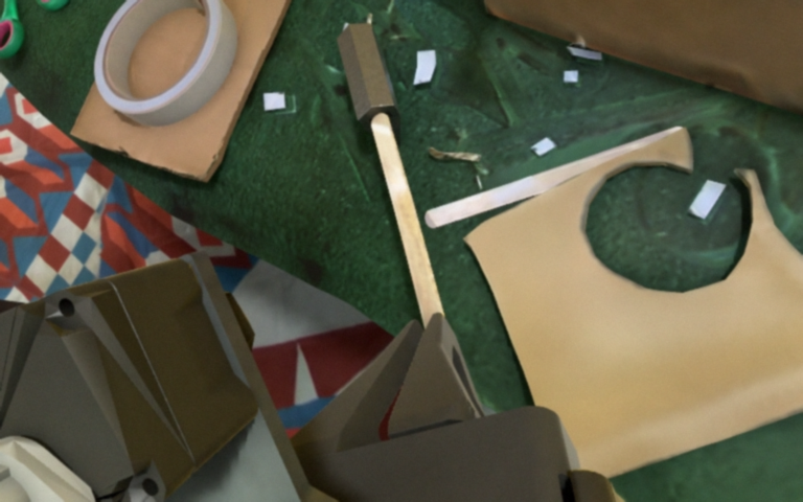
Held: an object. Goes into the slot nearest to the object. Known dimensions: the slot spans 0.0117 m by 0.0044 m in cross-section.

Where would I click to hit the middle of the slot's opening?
(379,118)

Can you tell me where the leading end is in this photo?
(378,115)

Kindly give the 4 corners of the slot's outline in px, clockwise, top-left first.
(366,120), (389,111), (392,116), (370,125)

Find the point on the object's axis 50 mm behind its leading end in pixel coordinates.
(403,211)

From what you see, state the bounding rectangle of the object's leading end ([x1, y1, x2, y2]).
[370, 110, 385, 120]

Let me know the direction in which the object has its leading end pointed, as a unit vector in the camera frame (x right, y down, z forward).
[-0.24, -0.91, 0.33]

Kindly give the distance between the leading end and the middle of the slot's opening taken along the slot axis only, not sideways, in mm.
2.2 mm

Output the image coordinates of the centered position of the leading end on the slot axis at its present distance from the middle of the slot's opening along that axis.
(380,122)

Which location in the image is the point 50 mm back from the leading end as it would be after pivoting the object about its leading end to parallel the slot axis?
(404,211)

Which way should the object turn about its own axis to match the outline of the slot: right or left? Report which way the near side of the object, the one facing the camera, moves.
Right

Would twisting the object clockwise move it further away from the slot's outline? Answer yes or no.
No

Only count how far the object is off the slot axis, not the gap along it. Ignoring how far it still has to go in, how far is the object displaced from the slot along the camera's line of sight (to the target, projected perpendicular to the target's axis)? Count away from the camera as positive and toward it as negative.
-5.7 mm

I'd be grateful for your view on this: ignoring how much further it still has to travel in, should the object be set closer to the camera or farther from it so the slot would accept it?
farther

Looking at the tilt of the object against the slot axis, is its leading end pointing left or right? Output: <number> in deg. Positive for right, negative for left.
0

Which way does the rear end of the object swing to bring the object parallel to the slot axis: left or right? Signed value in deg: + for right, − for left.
0

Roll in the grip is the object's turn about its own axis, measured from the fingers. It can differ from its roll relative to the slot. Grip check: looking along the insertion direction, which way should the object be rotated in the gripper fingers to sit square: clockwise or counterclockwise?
Clockwise

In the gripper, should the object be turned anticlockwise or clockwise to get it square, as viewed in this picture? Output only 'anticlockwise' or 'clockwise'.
clockwise
